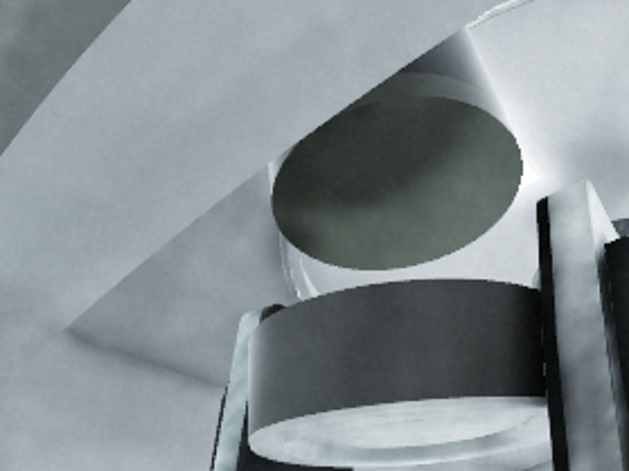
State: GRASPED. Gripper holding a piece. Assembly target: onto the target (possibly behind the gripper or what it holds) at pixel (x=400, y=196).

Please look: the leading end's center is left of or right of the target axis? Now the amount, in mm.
3.2 mm left

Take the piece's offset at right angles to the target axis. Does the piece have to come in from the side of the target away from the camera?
No

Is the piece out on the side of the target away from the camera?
No

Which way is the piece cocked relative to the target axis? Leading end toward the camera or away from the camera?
Toward

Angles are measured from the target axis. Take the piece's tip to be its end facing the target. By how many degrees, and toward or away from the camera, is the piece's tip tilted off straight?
9.1 degrees, toward the camera.

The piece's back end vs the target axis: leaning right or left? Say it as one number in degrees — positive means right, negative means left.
-7.1

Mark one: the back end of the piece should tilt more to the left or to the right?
right

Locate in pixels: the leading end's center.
[410, 343]

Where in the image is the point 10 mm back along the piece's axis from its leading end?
[417, 420]

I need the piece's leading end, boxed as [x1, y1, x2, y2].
[249, 278, 569, 384]

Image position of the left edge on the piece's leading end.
[257, 358]

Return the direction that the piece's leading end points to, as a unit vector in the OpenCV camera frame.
[-0.08, -0.90, 0.43]

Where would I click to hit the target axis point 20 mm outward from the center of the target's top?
[425, 302]

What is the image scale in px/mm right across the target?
6.3

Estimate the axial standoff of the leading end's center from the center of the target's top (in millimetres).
28.1

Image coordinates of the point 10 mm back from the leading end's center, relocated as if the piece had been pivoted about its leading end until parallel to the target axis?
[426, 415]

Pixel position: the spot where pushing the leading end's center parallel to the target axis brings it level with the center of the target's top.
[375, 182]
